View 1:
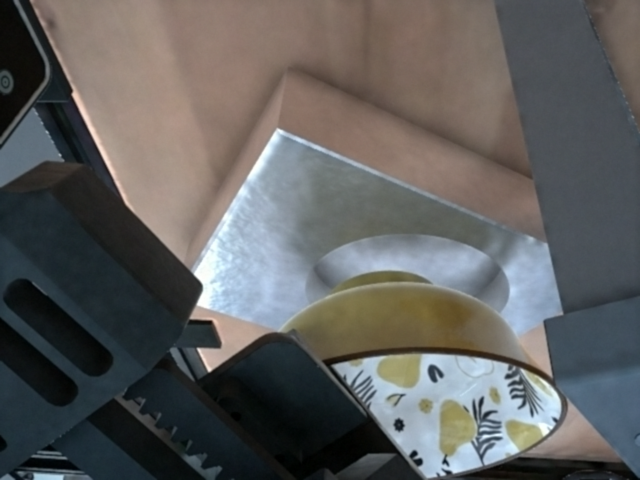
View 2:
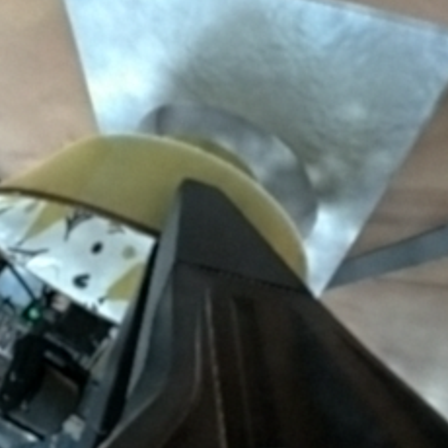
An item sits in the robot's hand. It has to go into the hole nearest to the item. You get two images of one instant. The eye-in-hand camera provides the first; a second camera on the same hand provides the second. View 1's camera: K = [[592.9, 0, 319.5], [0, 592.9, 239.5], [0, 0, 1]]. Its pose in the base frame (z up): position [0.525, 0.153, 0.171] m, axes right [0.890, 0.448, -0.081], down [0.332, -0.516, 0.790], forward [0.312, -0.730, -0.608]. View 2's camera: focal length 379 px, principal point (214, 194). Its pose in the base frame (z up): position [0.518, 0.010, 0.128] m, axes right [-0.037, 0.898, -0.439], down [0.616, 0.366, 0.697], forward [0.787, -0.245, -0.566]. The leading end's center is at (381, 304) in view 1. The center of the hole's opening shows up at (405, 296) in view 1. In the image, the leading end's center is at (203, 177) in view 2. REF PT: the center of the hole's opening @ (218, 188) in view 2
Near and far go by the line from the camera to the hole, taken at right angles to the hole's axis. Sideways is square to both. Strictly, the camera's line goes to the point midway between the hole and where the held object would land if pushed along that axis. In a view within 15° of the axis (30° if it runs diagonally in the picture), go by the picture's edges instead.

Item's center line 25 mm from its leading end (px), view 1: (388, 356)
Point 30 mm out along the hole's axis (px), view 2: (185, 241)
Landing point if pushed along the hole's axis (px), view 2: (208, 170)
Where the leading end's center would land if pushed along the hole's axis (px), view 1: (381, 295)

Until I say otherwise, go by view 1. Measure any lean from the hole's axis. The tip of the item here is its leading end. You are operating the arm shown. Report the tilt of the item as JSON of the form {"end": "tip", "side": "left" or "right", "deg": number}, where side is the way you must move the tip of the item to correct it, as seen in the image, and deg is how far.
{"end": "tip", "side": "right", "deg": 7}

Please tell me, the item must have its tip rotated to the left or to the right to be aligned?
To the right.

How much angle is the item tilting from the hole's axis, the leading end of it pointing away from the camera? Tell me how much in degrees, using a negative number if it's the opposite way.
2

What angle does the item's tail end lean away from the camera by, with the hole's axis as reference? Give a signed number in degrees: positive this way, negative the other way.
-2
